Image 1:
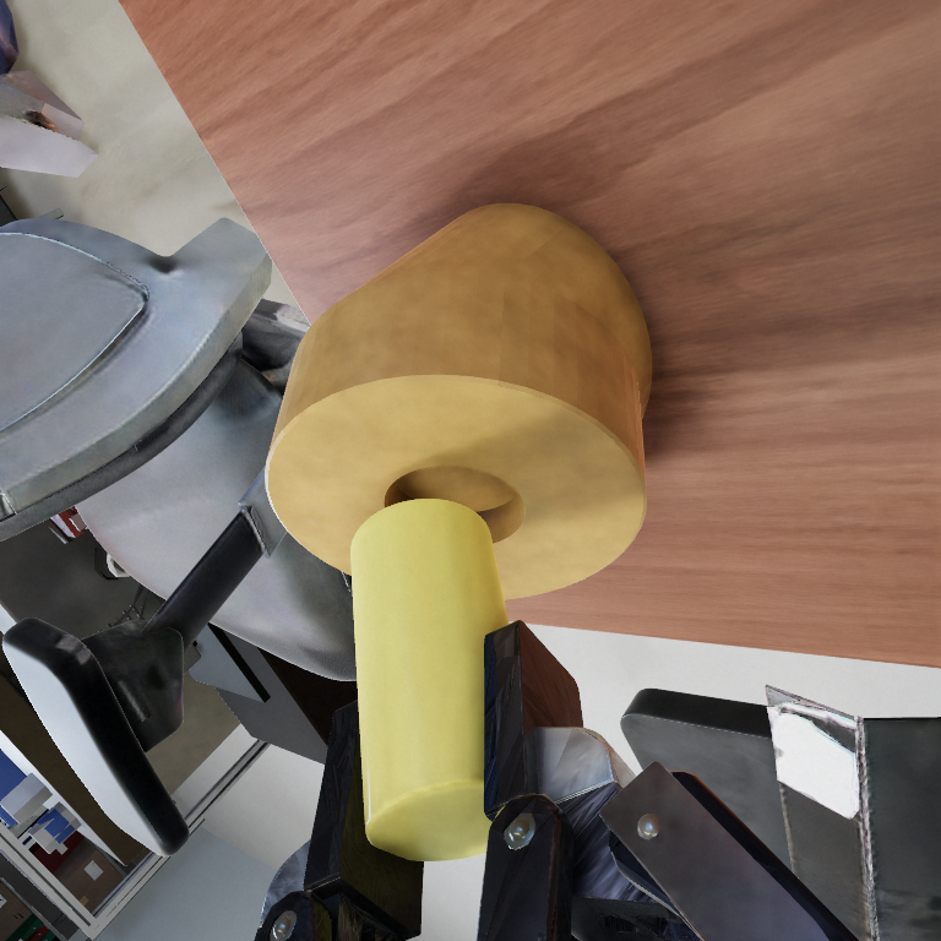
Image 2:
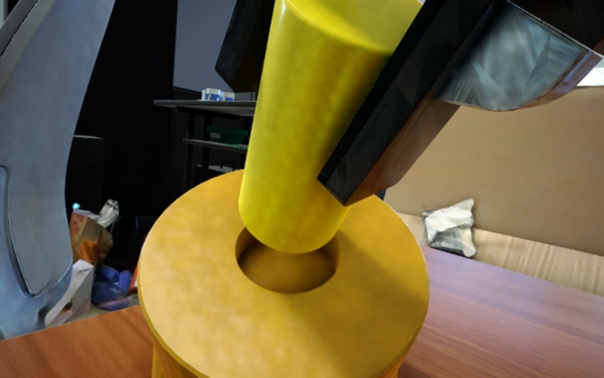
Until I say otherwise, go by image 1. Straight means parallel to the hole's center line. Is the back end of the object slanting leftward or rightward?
It slants rightward.
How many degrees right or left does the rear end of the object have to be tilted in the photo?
11° left.
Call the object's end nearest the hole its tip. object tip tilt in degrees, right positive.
-11
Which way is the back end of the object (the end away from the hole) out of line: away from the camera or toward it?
Toward it
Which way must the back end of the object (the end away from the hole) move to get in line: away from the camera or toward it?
Away from the camera
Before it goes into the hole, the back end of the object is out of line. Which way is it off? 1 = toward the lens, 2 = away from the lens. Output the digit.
1
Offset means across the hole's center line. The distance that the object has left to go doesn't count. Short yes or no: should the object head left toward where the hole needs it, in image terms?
No
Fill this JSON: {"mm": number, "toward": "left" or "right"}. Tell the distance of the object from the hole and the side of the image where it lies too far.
{"mm": 6.3, "toward": "left"}
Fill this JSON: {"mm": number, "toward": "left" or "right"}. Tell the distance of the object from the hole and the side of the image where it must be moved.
{"mm": 6.3, "toward": "right"}
